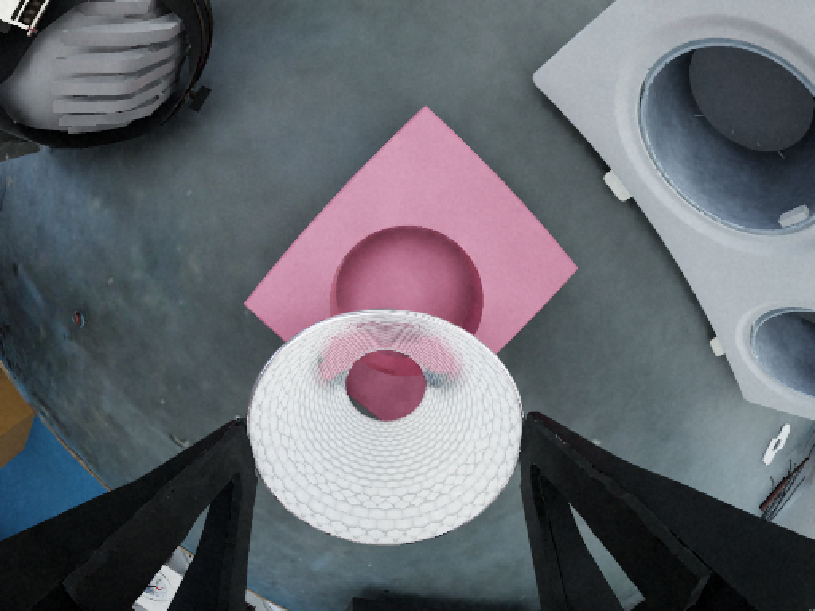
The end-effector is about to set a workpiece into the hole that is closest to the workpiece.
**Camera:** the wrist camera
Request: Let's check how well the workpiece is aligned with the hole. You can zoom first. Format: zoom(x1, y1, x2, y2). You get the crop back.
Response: zoom(150, 110, 610, 570)
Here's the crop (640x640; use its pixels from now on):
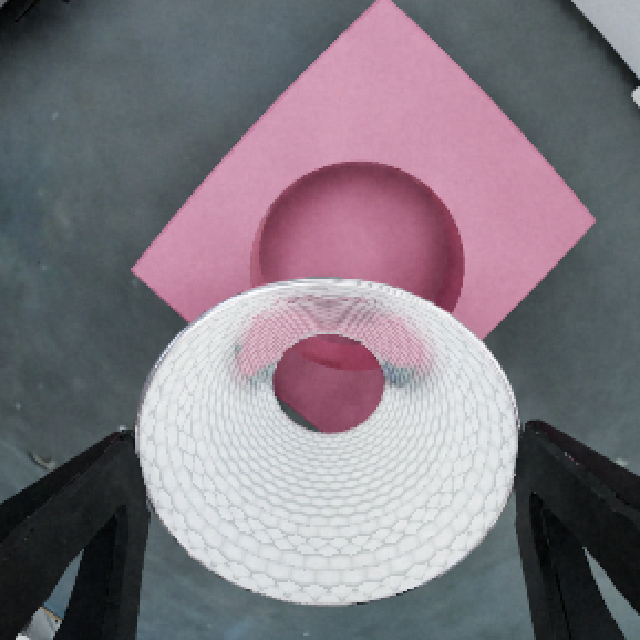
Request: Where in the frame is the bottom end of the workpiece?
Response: (328, 384)
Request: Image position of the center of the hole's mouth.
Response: (358, 270)
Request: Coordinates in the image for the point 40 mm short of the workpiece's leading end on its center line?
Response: (327, 471)
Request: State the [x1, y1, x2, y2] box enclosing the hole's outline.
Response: [249, 160, 464, 370]
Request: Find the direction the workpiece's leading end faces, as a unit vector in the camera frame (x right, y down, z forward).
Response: [-0.05, -0.20, 0.98]
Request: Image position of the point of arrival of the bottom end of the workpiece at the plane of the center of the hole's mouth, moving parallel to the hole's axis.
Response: (328, 375)
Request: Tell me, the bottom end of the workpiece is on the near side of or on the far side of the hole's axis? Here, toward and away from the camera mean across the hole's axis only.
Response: far side
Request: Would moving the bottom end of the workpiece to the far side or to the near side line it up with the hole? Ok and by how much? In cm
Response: near side, 2.74 cm
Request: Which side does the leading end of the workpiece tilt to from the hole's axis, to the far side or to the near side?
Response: far side
